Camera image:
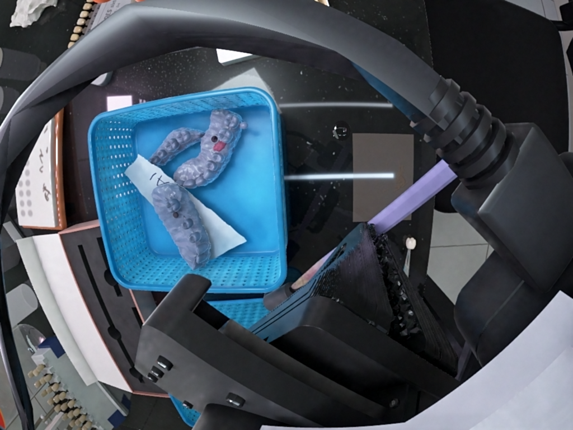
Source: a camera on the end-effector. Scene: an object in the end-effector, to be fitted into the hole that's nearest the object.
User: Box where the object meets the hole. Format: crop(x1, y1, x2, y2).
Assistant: crop(250, 250, 350, 350)
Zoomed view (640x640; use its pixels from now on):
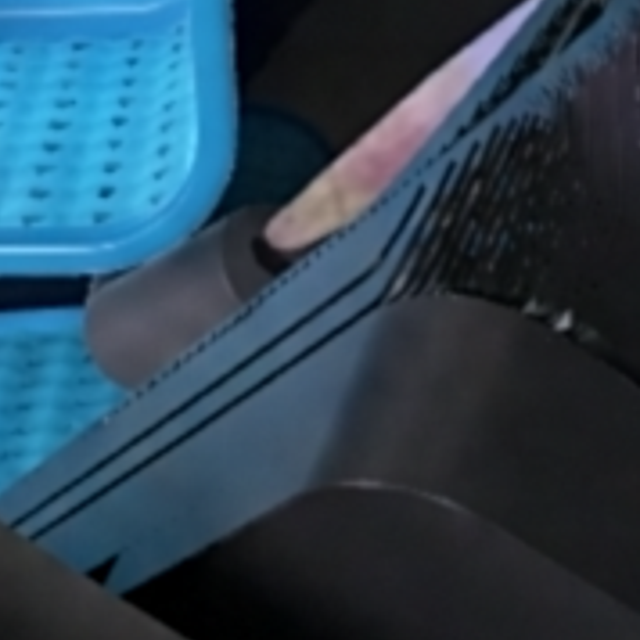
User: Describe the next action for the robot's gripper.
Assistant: Tilt the object's rear end 3° toward the bottom of the picture and 7° to the far side, pivoting on its leading end. Move the object 2.2 mm toward the bottom of the picture and 0.8 mm to the near side. Then slide it straight in.
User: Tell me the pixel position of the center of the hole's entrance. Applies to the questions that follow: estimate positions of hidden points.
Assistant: [276, 264]
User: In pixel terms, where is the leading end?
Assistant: [273, 243]
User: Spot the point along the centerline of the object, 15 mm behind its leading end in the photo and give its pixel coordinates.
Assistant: [339, 197]
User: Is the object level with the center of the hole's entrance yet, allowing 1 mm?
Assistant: Yes
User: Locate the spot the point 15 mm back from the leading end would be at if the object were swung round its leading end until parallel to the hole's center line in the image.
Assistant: [356, 198]
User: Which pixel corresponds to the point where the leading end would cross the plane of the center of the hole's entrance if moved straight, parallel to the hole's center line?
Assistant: [271, 244]
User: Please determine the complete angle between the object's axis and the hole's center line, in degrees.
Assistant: 8
